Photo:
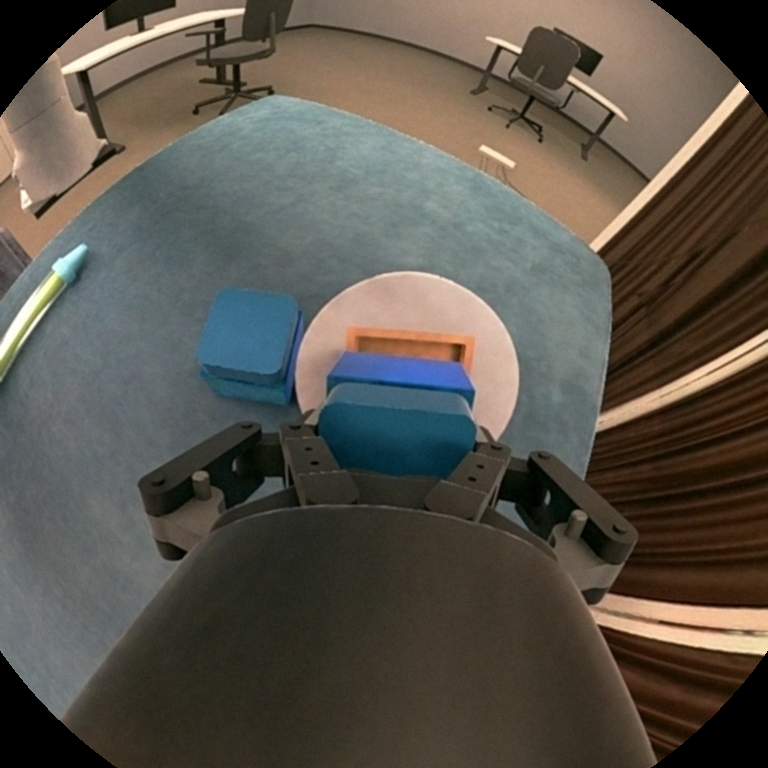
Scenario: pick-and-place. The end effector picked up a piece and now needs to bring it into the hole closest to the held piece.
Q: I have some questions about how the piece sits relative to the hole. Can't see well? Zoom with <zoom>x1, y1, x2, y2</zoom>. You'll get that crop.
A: <zoom>310, 320, 520, 530</zoom>
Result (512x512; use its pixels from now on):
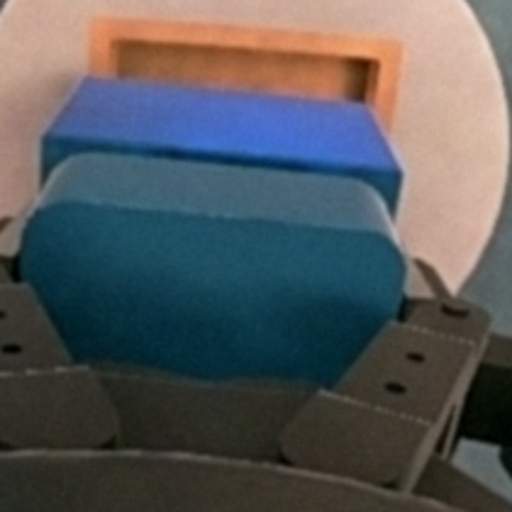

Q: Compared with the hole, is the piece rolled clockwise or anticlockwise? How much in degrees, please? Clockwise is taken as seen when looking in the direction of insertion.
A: Clockwise, 1°

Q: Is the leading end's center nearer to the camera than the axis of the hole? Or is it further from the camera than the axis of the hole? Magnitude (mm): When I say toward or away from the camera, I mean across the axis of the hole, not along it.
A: Further, 4.4 mm

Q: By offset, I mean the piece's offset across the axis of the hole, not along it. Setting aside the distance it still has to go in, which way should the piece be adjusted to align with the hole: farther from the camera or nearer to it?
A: Nearer

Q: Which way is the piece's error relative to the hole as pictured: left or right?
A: Left

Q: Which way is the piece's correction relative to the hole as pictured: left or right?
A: Right

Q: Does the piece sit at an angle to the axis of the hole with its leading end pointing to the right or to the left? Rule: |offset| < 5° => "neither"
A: neither

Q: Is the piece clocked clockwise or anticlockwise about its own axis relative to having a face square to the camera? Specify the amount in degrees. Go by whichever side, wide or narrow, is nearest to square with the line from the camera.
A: Clockwise, 1°

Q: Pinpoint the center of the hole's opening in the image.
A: [235, 173]

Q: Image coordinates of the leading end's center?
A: [213, 221]

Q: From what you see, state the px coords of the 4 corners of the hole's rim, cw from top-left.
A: [109, 37], [381, 58], [345, 294], [105, 274]

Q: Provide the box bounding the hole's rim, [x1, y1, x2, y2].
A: [105, 37, 381, 294]

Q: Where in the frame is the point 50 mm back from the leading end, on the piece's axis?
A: [202, 350]

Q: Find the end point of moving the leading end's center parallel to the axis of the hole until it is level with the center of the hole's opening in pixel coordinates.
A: [216, 188]

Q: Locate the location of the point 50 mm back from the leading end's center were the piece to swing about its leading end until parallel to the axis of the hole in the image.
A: [199, 352]
